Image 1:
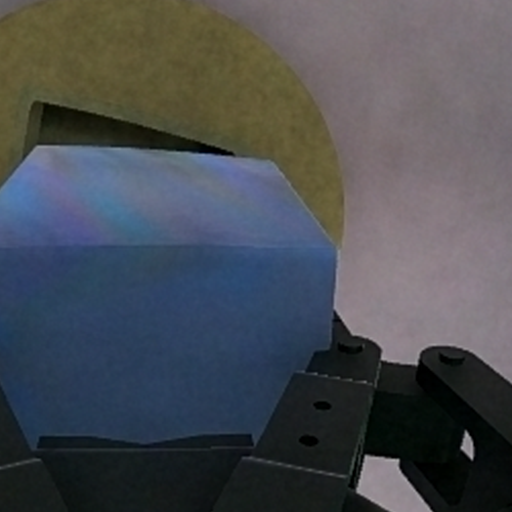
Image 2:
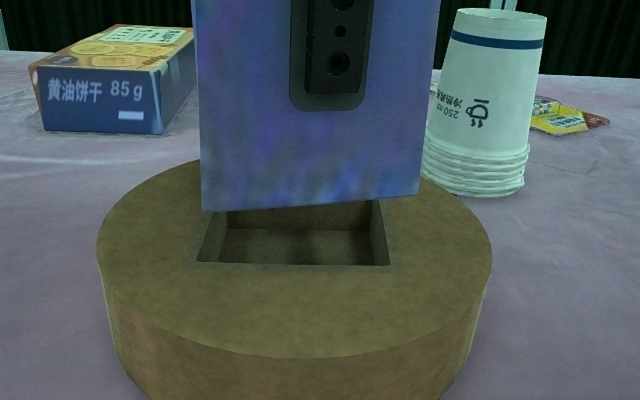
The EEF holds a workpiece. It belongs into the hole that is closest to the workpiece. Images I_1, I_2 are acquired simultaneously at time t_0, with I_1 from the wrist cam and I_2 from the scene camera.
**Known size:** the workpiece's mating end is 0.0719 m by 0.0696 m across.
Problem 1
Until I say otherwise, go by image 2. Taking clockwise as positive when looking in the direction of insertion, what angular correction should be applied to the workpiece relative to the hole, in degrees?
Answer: 11°

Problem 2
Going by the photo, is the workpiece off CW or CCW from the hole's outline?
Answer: It's off 11° CCW.

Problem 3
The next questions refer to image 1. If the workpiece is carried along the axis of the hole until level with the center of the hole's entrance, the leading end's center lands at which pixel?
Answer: (153, 238)

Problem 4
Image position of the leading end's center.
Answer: (153, 269)

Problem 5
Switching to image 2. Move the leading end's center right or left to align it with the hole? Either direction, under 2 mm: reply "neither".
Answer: neither

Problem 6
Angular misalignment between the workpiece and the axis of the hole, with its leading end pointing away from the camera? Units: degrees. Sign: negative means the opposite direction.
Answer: 0

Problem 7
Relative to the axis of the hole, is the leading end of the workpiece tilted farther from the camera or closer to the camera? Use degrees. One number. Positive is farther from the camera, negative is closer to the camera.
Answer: 0

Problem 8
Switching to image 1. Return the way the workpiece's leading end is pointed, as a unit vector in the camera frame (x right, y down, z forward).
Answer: [-0.01, -0.37, 0.93]

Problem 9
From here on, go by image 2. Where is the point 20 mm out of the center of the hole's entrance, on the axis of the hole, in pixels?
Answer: (300, 174)

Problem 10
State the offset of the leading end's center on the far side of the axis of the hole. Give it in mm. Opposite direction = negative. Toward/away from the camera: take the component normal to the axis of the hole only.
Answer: -14.3

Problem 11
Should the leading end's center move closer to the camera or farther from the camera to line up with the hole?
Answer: farther

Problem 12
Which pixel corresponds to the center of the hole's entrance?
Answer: (299, 217)

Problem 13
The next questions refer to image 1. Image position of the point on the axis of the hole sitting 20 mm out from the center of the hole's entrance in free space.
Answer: (108, 245)

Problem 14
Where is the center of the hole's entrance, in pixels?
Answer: (112, 228)

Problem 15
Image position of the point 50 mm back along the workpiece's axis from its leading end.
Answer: (152, 346)

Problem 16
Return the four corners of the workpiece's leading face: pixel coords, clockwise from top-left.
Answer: (35, 144), (280, 154), (256, 378), (40, 371)

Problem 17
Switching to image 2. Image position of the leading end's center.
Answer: (300, 162)

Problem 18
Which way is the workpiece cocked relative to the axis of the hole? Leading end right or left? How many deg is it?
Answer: right, 1°

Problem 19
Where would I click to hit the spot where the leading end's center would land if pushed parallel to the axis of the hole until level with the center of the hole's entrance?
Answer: (297, 234)

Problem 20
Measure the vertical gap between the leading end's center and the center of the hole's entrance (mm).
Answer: 31.7 mm
